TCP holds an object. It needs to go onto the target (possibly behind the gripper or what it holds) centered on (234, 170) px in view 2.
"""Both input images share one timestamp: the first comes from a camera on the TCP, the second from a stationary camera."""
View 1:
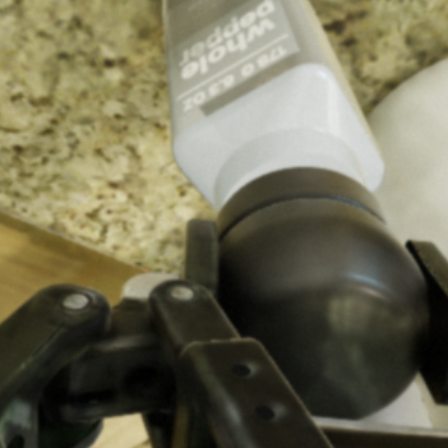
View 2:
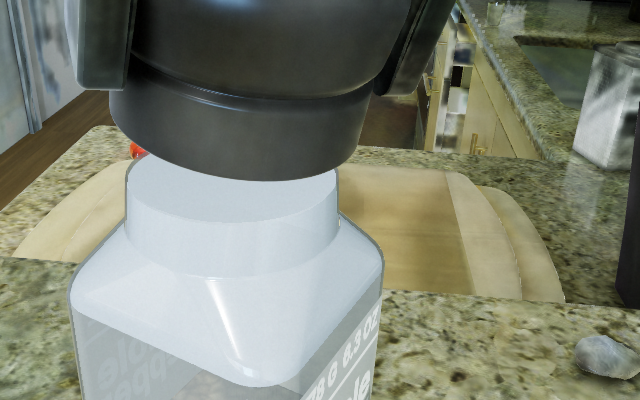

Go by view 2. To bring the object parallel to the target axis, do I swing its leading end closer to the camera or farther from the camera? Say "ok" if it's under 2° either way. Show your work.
If it were straight, the object would be seen about 69° from end-on
It's seen about 64° from end-on
Its tail end leans 69 - 64 = 5° closer to the camera, so its leading end points farther from the camera
Final answer: Closer
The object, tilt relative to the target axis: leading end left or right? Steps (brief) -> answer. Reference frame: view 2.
Leading end at (237, 117)
20 mm back along its center line: (251, 15)
If it were straight, that would be at (235, 11)
The difference has a component of 15.7 px right
At about 5.69 px/mm, that's 15.7 / 5.69 = 2.8 mm
Its tail end leans asin(2.8 / 20) = 8° that way, so its leading end points left
Final answer: Left
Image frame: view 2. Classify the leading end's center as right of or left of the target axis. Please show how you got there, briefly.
Leading end at (237, 117), target at (234, 170)
Gap along the axis ≈ 11.1 mm
Pushed straight on, it lands at (238, 169)
Its miss has a component of 3.9 px right
Scale that way ≈ 5.04 px/mm
Offset = 3.9 / 5.04 = 0.8 mm
Final answer: Right
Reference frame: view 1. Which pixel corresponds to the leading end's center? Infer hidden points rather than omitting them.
(298, 243)
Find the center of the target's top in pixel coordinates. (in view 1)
(294, 215)
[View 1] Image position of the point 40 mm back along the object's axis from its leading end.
(319, 353)
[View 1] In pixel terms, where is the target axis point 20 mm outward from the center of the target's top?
(308, 267)
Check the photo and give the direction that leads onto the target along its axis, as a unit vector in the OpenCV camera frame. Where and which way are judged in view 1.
[-0.05, -0.61, 0.79]
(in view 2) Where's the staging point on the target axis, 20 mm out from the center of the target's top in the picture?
(232, 72)
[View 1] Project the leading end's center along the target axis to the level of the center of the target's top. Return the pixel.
(291, 215)
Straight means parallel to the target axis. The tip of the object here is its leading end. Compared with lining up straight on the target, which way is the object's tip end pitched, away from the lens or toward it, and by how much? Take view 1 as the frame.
Away from the lens, 9°
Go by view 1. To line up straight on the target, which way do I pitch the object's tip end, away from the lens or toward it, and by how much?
Toward the lens, 9°
